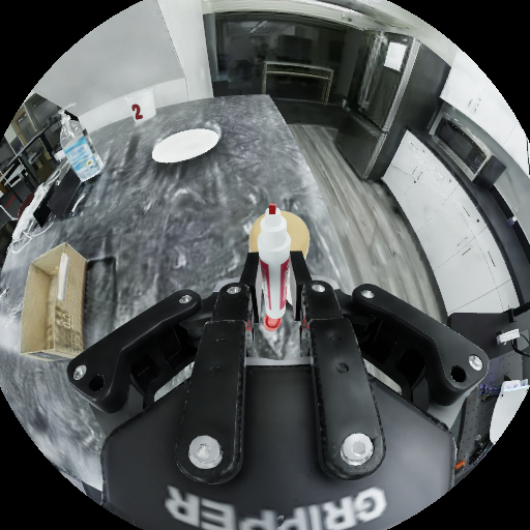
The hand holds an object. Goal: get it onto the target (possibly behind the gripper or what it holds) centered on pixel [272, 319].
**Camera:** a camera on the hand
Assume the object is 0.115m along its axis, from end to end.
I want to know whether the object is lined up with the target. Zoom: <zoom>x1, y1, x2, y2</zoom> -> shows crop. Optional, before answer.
<zoom>220, 240, 330, 350</zoom>
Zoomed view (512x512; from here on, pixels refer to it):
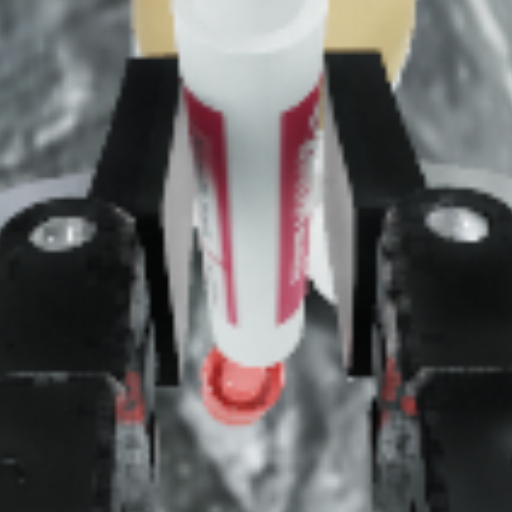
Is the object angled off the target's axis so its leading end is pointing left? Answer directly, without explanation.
No
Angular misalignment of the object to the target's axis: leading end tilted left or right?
Right
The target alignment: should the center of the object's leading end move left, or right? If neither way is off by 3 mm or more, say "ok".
ok
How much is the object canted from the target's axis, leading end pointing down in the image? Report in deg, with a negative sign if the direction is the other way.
+8
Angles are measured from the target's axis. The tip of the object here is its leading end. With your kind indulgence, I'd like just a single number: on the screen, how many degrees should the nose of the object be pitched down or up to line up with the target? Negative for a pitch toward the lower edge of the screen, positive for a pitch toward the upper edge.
+8°
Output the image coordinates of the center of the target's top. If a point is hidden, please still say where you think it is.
[244, 370]
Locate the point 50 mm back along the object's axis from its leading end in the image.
[254, 194]
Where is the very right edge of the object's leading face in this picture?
[301, 325]
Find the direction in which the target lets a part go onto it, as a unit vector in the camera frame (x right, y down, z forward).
[-0.04, 0.46, 0.89]
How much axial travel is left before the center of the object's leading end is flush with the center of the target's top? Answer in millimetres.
Can't tell exactly from nearly end-on: roughly 14 to 36 mm. A side view would help.
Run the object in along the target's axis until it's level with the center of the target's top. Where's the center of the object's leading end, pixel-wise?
[245, 361]
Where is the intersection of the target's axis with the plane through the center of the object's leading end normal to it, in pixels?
[256, 338]
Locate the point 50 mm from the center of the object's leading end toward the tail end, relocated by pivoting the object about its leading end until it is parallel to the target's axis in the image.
[288, 237]
